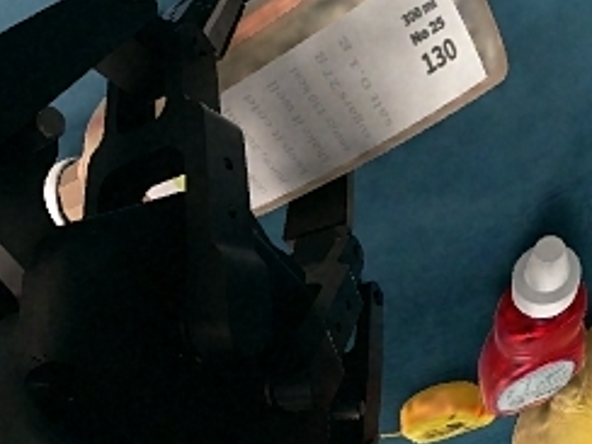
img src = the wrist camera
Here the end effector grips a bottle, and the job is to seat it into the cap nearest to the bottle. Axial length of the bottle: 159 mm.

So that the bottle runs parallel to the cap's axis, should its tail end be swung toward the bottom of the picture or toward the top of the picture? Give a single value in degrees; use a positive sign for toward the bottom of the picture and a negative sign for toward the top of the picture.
10

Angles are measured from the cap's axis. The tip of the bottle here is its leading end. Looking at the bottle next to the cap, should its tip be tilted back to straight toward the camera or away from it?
Its tip should be tilted back toward the camera.

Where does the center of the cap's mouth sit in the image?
(87, 202)

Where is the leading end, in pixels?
(91, 201)

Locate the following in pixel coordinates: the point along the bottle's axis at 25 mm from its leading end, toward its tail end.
(135, 178)

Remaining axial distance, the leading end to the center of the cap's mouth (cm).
0.7 cm

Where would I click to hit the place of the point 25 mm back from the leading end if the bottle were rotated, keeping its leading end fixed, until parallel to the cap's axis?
(141, 188)

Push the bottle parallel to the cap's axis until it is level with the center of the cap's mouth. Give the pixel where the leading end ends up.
(79, 204)

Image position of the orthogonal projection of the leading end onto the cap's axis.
(100, 199)
